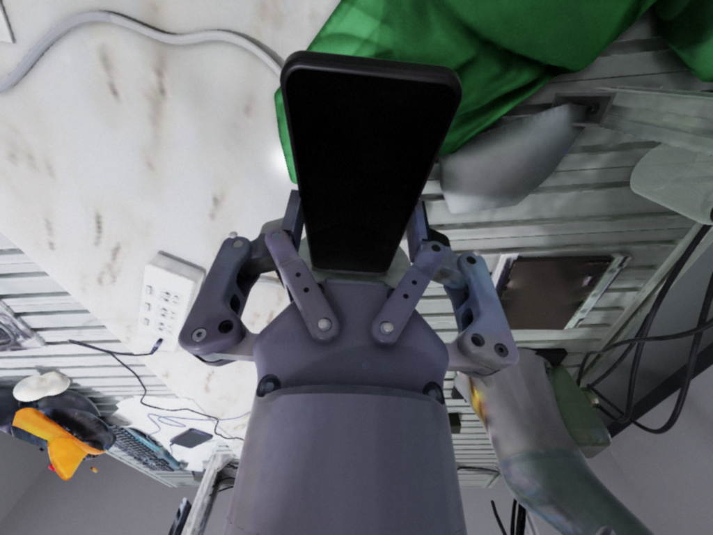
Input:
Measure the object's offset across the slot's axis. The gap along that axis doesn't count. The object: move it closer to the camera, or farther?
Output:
Farther
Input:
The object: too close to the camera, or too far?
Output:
Too close
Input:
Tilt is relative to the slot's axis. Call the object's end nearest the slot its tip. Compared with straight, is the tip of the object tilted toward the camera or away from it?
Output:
The tip is tilted 10° away from the camera.
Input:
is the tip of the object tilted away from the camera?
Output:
yes
